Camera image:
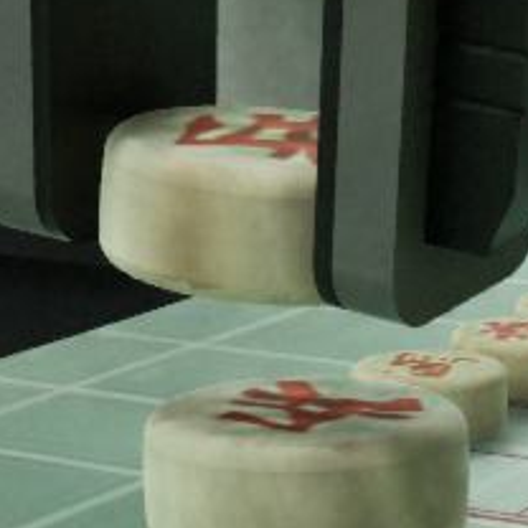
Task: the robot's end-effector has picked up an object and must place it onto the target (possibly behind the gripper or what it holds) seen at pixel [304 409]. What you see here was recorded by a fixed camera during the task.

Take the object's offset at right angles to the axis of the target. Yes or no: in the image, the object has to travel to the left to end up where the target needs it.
No

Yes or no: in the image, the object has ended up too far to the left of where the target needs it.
Yes

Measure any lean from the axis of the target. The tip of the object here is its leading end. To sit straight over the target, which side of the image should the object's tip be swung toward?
Right

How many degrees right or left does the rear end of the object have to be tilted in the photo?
6° left.

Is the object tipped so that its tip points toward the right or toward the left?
Its tip points toward the left.

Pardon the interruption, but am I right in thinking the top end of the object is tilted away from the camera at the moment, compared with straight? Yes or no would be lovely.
No

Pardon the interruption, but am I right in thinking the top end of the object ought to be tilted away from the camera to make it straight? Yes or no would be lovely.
Yes
